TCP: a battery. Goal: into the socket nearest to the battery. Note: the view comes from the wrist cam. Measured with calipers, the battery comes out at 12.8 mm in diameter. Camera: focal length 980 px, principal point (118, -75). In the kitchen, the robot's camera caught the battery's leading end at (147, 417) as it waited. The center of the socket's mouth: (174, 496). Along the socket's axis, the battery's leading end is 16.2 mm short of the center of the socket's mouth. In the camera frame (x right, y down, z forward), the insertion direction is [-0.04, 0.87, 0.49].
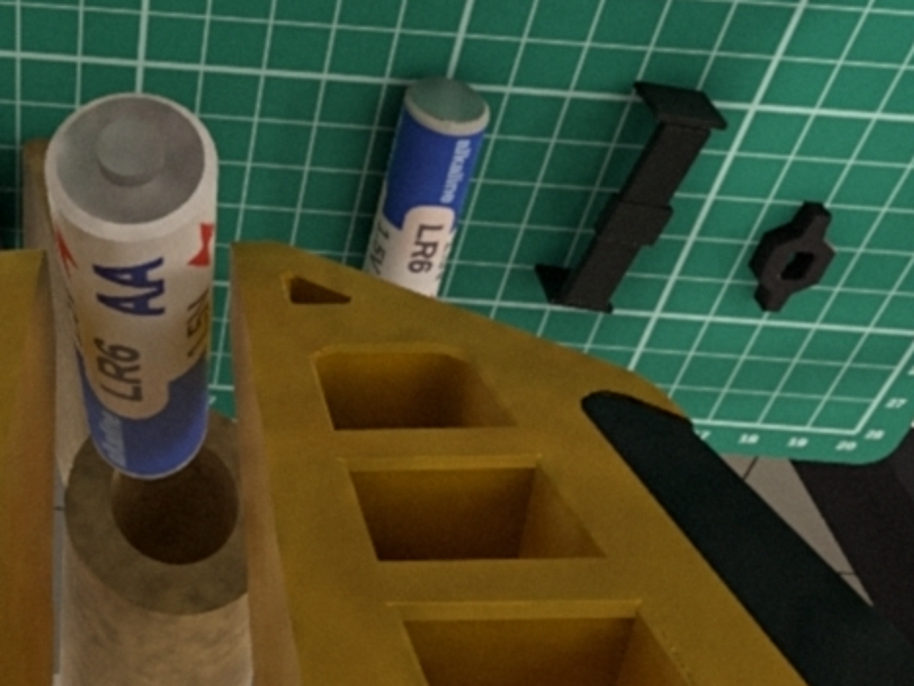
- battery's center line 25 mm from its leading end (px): (140, 309)
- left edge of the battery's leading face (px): (89, 409)
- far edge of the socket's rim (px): (179, 436)
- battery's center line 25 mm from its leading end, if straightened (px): (162, 252)
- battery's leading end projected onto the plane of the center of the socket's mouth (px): (139, 504)

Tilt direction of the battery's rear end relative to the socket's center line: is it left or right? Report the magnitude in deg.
3° left

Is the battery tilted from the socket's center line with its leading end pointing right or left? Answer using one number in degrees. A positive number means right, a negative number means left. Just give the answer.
3

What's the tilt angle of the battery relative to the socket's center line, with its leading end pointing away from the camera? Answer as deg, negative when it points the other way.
14

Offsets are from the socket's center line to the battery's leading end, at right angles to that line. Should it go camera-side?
No.
